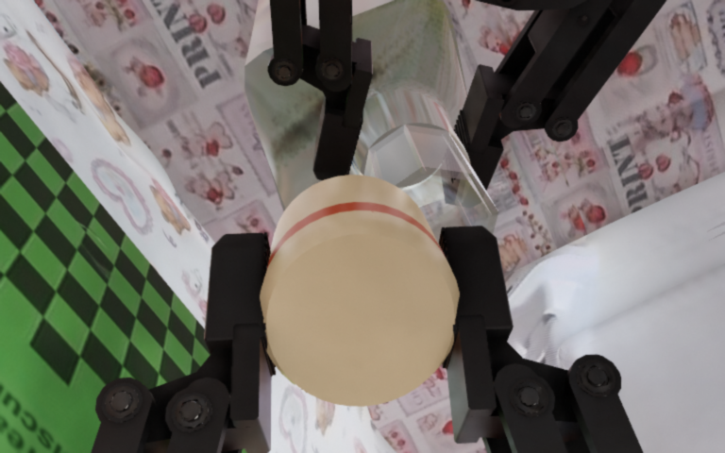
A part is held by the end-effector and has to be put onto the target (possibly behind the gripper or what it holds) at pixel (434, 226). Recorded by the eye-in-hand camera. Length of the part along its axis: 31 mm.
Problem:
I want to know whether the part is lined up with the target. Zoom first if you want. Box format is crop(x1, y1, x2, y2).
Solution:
crop(170, 20, 600, 450)
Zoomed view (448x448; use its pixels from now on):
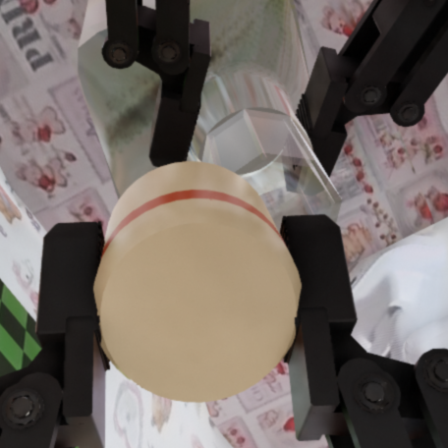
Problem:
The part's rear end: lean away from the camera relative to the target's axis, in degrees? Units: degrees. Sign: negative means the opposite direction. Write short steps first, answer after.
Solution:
If it were straight, the part would be seen about 26° from end-on
It's seen about 20° from end-on
Its rear end leans 26 - 20 = 6° closer to the camera, so its leading end points farther from the camera
Answer: -6
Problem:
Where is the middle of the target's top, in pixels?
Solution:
(275, 215)
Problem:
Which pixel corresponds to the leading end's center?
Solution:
(190, 242)
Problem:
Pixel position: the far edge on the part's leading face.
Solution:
(210, 316)
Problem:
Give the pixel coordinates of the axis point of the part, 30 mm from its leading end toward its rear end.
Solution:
(198, 312)
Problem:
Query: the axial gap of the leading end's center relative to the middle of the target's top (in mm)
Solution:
3.4 mm
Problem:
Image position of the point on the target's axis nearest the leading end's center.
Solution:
(278, 223)
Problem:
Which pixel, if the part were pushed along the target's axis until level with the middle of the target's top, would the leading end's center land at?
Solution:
(188, 234)
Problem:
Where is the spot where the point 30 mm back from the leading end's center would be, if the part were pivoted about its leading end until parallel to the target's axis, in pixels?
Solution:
(202, 331)
